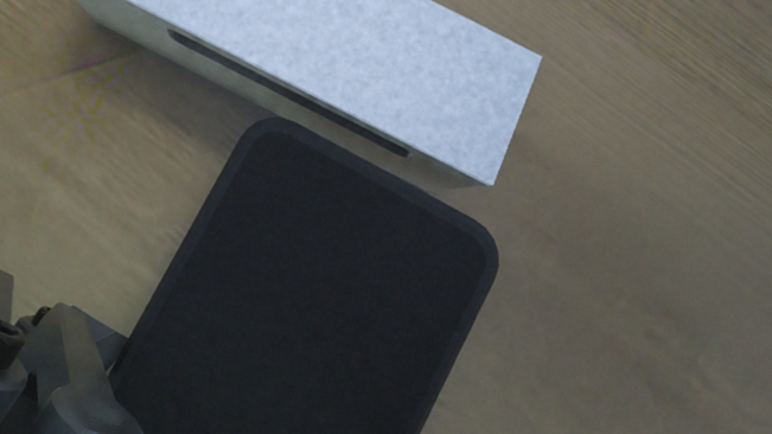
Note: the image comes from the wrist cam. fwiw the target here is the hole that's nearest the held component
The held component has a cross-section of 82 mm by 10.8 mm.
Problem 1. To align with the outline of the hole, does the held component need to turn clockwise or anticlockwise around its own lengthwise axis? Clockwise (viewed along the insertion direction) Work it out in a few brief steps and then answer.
Across its leading end, its midline runs from (279, 113) to (488, 227)
Matched to the hole, that would run from (279, 113) to (485, 225)
So it's rolled about 4° anticlockwise
Answer: clockwise
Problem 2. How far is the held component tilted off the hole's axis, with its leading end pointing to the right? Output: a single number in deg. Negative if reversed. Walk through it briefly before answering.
Leading end at (381, 169)
50 mm back along its center line: (300, 325)
If it were straight, that would be at (306, 336)
The difference has a component of 7.1 px to the left
At about 3.66 px/mm, that's 7.1 / 3.66 = 1.9 mm
Its back end leans asin(1.9 / 50) = 2° that way, so its leading end points to the right
Answer: +2
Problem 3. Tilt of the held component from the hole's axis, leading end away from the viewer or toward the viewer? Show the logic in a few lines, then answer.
If it were straight, the held component would be seen about 80° from end-on
It's seen about 88° from end-on
Its back end leans 88 - 80 = 8° away from the viewer, so its leading end points toward the viewer
Answer: toward
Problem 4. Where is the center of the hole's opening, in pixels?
(288, 94)
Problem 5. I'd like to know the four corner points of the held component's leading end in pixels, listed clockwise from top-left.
(278, 112), (494, 229), (483, 224), (280, 115)
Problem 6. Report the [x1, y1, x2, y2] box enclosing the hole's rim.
[164, 25, 416, 158]
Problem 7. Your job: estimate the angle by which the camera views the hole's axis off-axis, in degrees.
77 deg
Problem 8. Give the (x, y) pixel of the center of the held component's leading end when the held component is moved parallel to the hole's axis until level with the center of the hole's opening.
(392, 145)
